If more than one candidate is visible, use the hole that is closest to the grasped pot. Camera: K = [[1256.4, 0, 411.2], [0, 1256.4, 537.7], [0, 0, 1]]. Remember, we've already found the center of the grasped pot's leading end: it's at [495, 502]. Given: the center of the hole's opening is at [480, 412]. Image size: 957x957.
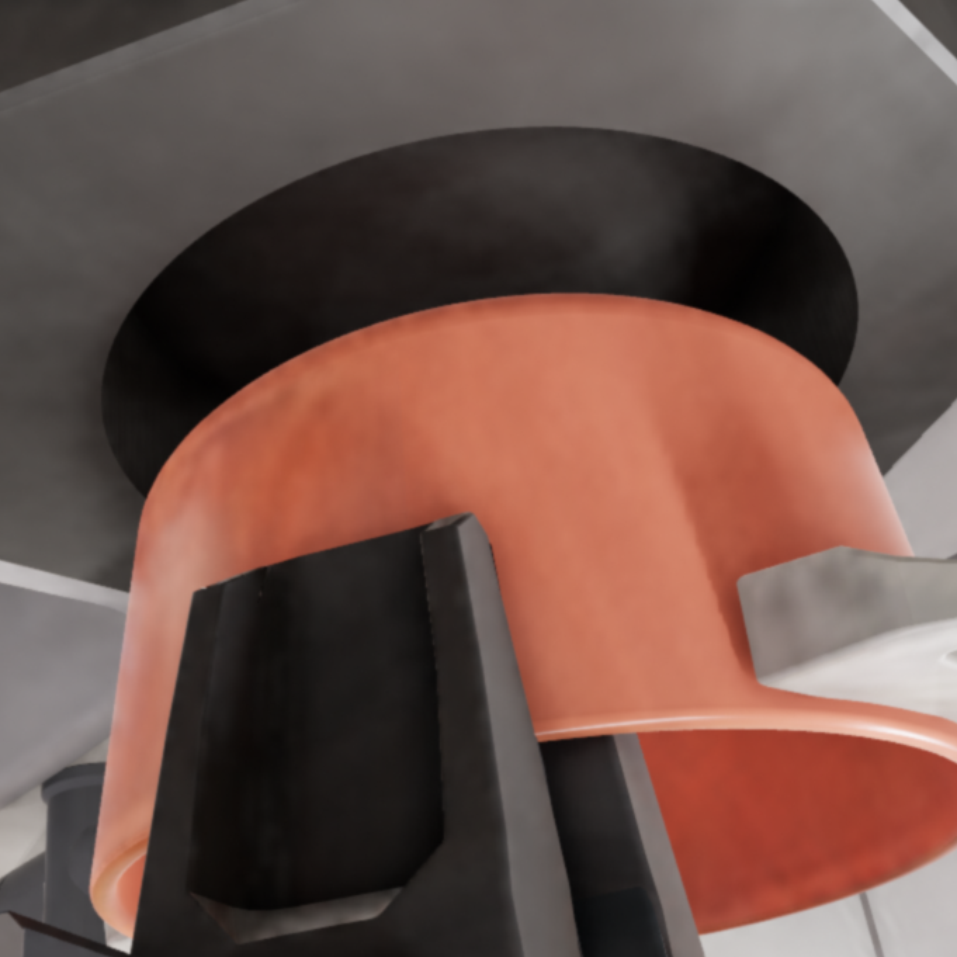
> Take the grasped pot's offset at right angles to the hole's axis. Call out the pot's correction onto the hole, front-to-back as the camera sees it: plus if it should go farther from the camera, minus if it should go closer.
-6 mm
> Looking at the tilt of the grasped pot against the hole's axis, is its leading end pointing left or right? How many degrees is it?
1° right
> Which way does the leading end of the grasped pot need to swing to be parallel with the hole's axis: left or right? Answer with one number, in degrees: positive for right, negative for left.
-1
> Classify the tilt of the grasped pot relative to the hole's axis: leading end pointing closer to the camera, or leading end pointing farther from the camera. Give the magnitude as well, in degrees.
0°
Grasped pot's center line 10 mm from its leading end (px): [505, 580]
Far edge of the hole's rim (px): [506, 575]
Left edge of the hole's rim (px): [123, 471]
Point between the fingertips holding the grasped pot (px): [377, 574]
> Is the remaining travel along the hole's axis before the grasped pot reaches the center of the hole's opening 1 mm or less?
No
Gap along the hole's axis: 9 mm
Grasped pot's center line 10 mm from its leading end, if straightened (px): [507, 580]
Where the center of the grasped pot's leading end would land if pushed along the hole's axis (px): [485, 439]
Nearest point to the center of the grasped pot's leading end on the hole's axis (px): [490, 476]
